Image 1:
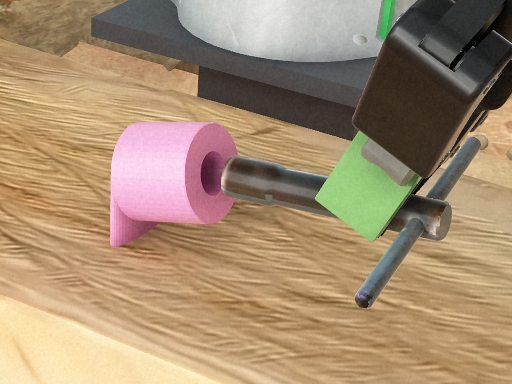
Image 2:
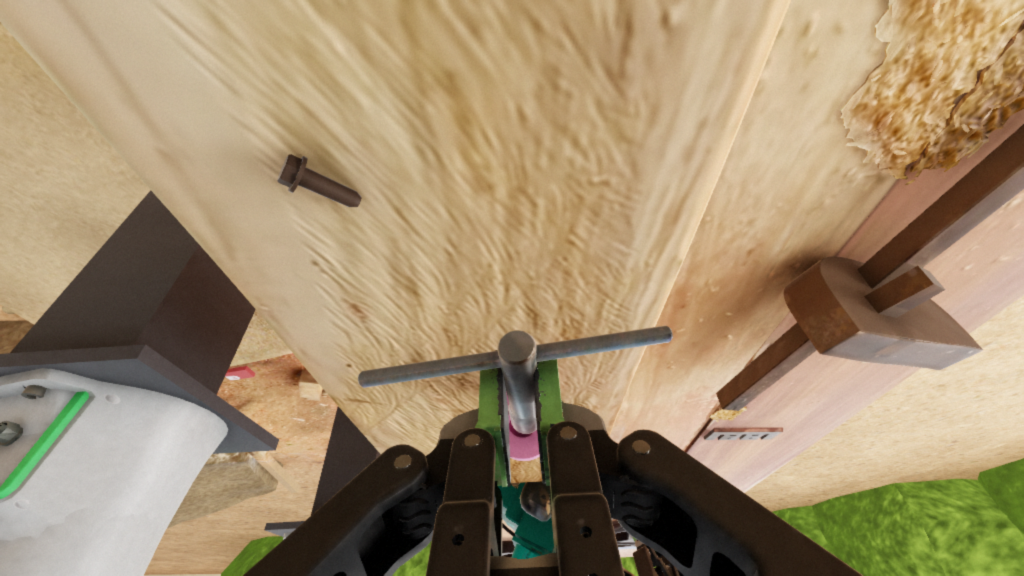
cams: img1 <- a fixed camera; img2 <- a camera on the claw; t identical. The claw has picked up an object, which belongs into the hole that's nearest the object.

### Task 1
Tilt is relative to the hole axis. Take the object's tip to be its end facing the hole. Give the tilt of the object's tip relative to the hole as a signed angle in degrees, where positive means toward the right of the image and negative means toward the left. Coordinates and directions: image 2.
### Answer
+2°

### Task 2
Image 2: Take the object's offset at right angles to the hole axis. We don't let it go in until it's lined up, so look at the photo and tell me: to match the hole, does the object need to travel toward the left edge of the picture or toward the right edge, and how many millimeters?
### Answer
Toward the left edge, 1.8 mm

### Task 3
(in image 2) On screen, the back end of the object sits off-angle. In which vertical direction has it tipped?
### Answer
Up

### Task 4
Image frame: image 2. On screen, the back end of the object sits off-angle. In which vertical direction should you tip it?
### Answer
Down

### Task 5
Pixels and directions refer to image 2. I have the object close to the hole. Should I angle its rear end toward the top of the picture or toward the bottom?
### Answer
Bottom
